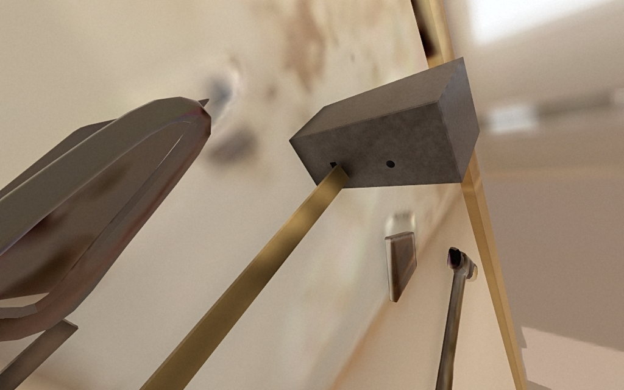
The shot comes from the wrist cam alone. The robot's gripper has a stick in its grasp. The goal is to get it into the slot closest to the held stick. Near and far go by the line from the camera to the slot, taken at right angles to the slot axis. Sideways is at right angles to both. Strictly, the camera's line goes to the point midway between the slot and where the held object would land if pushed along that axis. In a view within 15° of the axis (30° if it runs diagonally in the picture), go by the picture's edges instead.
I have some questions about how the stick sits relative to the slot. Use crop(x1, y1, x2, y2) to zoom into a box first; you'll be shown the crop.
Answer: crop(270, 130, 370, 230)
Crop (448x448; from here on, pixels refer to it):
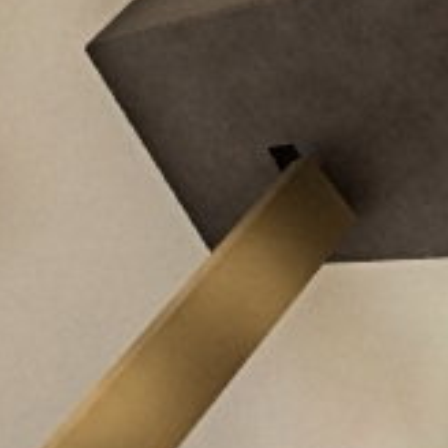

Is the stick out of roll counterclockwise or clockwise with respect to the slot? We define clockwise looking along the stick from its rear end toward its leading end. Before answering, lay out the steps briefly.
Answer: Across its leading end, its midline runs from (300, 158) to (349, 222)
Matched to the slot, that would run from (307, 156) to (342, 224)
So it's rolled about 13° counterclockwise
=> Counterclockwise

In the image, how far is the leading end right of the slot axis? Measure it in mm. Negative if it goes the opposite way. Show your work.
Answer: Leading end at (325, 190), slot at (300, 181)
Gap along the axis ≈ 0.4 mm
Pushed straight in, it lands at (326, 188)
Its miss has a component of 25.5 px right
Scale that way ≈ 9.25 px/mm
Offset = 25.5 / 9.25 = 2.8 mm
=> 2.8

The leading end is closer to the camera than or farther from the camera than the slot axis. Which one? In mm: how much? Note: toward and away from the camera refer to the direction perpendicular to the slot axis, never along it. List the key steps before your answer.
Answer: Leading end at (325, 190), slot at (300, 181)
Gap along the axis ≈ 0.4 mm
Pushed straight in, it lands at (326, 188)
Its miss has a component of 10.6 px closer to the camera
Scale that way ≈ 6.02 px/mm
Offset = 10.6 / 6.02 = 1.8 mm
=> Closer, 1.8 mm

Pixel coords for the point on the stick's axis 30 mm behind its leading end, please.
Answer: (166, 381)

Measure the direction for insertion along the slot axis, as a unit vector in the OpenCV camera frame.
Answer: [0.53, -0.66, 0.54]

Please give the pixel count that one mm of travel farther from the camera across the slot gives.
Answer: 5.9

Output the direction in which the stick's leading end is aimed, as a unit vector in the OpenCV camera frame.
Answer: [0.56, -0.64, 0.53]
